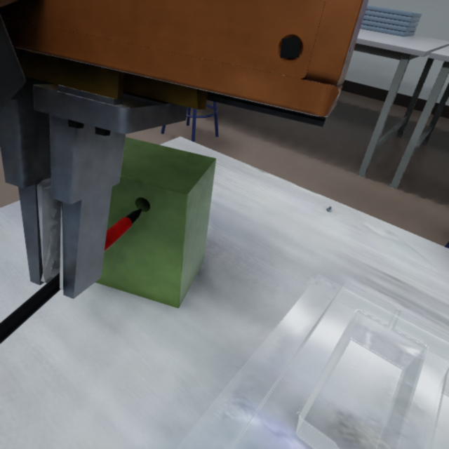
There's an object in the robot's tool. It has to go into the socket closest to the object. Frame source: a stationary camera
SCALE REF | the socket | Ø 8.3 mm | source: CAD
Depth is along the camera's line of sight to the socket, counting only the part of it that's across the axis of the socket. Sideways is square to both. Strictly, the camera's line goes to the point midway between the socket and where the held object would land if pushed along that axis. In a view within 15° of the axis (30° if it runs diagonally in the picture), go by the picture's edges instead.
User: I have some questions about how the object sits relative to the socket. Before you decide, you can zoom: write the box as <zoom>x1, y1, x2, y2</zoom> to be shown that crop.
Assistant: <zoom>80, 170, 180, 270</zoom>
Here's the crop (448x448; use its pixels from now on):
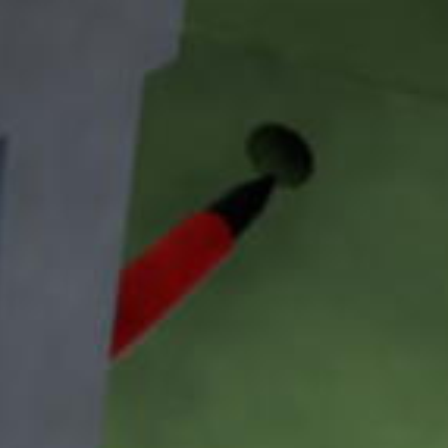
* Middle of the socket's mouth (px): (280, 156)
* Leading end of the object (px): (272, 179)
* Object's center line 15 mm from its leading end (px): (196, 245)
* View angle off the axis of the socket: 41°
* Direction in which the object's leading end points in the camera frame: [0.34, -0.50, 0.80]
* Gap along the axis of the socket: 1.6 mm
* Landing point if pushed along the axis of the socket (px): (278, 172)
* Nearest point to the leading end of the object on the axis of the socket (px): (273, 163)
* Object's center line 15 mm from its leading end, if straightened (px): (205, 248)
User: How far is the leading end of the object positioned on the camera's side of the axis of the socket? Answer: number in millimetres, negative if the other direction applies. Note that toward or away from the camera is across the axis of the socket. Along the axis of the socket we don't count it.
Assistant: -1.9
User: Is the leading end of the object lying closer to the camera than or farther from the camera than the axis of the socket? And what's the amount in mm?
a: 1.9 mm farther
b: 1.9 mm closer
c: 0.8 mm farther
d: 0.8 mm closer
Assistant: a
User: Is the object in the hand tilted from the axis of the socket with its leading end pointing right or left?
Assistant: Right
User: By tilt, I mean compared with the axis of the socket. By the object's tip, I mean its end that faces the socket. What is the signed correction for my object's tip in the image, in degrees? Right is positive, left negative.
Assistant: -3°
